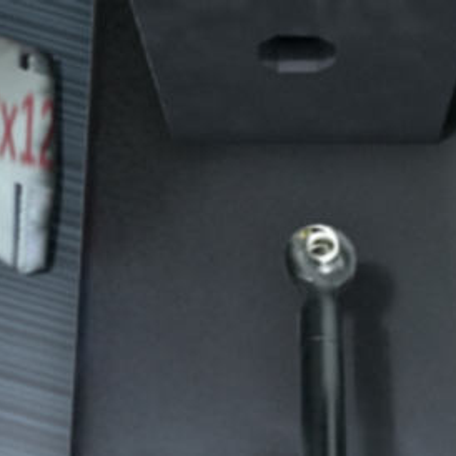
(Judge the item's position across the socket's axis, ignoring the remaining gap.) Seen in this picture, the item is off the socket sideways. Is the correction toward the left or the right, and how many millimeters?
Toward the left, 2.4 mm
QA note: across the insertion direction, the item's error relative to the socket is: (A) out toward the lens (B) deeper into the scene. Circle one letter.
A
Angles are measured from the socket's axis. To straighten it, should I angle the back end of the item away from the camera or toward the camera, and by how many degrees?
Away from the camera, 11 degrees
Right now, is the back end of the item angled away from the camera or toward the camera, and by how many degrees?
Toward the camera, 11 degrees
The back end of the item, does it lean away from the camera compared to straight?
No
